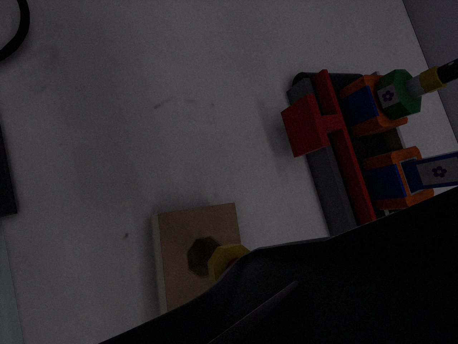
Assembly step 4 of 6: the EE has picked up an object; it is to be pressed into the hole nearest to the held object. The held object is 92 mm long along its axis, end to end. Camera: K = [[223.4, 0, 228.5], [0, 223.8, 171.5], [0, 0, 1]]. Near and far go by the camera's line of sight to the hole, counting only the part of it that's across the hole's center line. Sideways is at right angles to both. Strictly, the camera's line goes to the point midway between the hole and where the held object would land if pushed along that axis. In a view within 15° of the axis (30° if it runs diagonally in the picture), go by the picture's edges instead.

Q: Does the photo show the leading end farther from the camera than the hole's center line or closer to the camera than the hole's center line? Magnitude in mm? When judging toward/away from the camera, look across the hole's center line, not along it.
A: Closer, 0.2 mm
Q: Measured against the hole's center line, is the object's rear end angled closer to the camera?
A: Yes
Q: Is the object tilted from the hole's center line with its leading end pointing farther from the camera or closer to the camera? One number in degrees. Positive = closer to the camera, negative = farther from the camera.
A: -7
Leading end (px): (219, 262)
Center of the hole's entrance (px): (205, 256)
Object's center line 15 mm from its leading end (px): (227, 266)
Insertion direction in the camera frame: [-0.42, 0.21, 0.88]
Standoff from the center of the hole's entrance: 24.5 mm
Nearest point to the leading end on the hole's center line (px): (219, 262)
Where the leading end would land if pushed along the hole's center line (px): (205, 256)
